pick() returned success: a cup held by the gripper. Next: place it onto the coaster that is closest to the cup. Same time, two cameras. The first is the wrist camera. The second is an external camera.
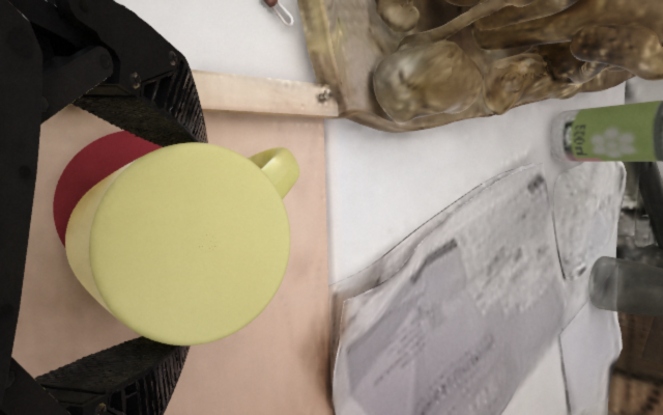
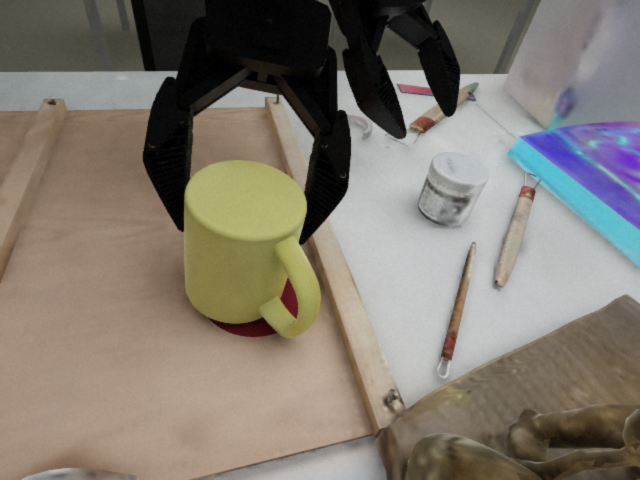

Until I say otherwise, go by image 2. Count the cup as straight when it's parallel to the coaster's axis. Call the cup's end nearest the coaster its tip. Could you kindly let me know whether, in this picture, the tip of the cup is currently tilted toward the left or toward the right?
The tip is tilted toward the left.
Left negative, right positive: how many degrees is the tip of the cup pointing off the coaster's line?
-6.6°
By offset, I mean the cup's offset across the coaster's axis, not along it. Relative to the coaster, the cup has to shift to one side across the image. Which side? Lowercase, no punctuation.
right
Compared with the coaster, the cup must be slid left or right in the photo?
Right
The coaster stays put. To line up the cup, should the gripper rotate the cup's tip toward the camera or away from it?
Rotate the tip 2.0° toward the camera.
